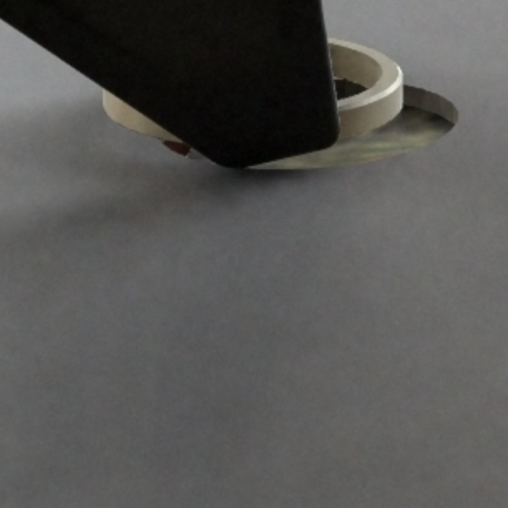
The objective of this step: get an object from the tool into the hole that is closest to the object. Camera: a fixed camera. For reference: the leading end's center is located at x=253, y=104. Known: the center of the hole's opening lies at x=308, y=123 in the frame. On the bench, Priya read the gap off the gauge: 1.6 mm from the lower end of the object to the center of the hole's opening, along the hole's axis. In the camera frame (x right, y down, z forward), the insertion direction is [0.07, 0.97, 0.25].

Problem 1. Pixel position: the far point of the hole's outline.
x=304, y=79
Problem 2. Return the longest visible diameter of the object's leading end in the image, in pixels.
299 px
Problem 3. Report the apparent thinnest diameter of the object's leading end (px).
86 px
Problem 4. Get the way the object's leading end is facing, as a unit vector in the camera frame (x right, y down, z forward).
[0.01, 0.97, 0.25]
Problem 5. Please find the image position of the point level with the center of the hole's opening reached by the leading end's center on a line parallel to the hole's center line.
x=254, y=119
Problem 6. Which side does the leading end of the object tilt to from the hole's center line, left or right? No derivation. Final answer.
Left
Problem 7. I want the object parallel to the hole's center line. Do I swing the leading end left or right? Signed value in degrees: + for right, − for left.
3
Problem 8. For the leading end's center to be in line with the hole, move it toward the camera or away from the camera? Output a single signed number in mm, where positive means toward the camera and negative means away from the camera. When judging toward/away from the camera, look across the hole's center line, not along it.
2.4
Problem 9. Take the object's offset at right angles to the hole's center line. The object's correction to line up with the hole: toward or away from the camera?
Toward
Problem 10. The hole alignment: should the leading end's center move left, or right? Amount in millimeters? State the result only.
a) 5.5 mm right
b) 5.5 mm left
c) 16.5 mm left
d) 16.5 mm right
a
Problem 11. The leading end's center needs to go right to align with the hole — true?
Yes
